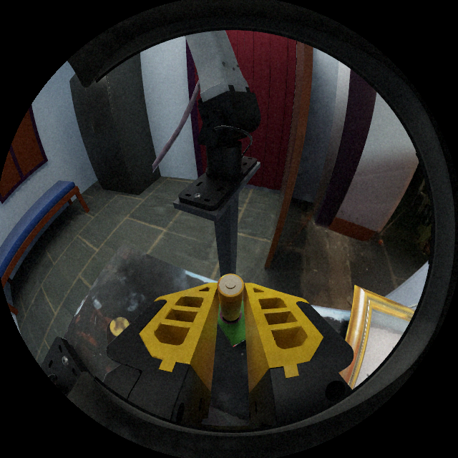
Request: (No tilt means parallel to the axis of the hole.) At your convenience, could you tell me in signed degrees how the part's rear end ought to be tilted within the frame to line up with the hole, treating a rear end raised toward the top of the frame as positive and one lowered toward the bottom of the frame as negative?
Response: -4°
